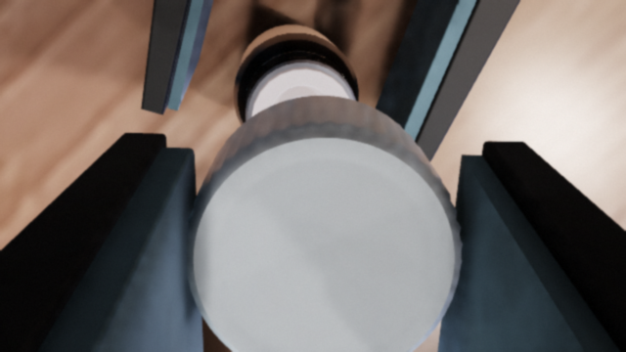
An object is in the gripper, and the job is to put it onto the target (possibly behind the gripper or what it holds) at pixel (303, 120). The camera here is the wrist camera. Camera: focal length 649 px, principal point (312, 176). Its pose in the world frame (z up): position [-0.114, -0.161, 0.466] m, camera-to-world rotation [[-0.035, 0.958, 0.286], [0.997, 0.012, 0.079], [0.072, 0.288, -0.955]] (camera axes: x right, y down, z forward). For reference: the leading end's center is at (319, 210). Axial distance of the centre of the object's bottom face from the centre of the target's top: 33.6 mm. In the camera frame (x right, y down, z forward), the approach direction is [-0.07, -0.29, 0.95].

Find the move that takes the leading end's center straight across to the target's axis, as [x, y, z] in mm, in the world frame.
[-3.6, -0.2, 0.0]
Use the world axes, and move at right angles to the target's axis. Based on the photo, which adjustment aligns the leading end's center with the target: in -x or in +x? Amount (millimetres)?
4 mm -x
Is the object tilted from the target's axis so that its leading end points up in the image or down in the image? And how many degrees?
1 degree down
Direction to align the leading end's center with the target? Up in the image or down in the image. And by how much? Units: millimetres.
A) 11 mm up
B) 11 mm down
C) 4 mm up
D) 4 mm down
C
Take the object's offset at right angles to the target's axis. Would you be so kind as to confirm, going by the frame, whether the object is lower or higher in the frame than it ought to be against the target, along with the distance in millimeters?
Lower, 4 mm
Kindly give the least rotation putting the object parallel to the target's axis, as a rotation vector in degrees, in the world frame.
[-3, 1, 0]
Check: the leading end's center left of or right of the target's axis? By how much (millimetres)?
0 mm
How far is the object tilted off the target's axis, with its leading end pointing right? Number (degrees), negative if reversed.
3
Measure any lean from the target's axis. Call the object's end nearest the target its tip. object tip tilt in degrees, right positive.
3
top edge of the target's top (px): (302, 68)
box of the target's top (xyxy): [251, 68, 354, 169]
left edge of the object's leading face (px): (203, 210)
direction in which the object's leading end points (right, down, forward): [-0.02, -0.27, 0.96]
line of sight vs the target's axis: 12 degrees
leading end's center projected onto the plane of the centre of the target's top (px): (303, 141)
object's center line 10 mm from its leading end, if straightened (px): (328, 243)
